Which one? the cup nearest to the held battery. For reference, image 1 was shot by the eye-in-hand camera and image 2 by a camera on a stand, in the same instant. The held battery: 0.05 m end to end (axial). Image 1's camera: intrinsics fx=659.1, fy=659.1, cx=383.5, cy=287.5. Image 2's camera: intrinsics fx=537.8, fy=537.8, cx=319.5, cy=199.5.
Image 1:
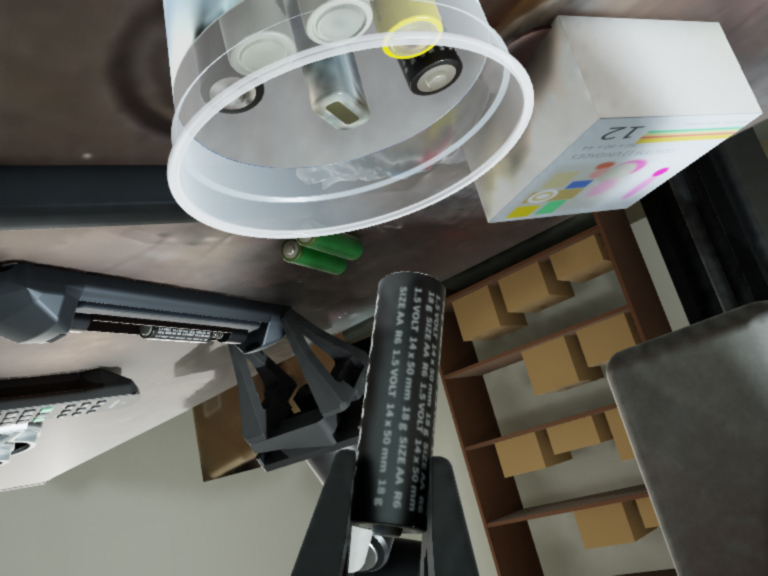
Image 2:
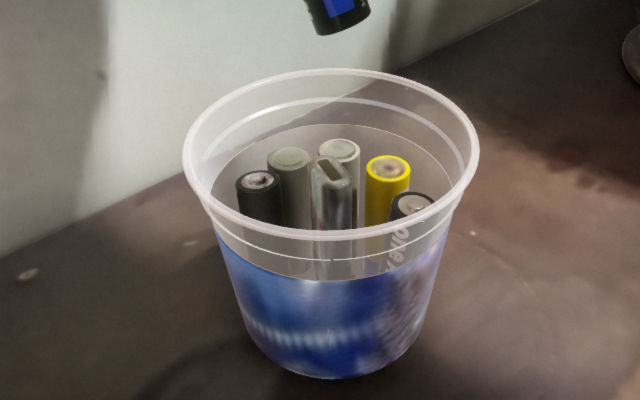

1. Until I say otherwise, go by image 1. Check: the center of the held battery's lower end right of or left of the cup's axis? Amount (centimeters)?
Right, 0.4 cm
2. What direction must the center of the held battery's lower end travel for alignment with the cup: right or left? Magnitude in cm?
Left, 0.4 cm
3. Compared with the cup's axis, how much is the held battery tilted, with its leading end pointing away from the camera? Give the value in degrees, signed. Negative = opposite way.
12
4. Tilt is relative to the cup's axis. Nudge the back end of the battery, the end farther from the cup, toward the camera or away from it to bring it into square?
Away from it
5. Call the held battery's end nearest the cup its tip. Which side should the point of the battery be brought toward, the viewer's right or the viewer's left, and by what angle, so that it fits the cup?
The viewer's left, 20°
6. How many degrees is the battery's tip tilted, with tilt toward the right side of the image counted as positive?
20°
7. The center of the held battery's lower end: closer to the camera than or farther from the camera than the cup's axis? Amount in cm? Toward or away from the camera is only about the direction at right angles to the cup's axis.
0.0 cm
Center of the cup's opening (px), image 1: [356, 161]
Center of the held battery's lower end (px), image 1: [412, 284]
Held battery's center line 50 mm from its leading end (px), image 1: [386, 535]
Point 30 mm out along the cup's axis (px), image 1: [391, 284]
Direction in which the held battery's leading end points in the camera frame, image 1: [0.11, -0.89, 0.44]
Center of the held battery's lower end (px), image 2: [344, 25]
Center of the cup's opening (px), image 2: [329, 135]
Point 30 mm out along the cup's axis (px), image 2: [327, 31]
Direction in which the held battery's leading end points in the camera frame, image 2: [0.38, 0.81, 0.45]
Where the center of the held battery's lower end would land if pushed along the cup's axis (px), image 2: [344, 133]
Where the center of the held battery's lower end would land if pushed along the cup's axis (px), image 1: [375, 155]
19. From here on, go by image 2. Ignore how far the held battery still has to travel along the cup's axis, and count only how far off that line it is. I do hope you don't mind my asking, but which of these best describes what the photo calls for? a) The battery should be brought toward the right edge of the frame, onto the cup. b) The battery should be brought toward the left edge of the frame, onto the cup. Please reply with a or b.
b
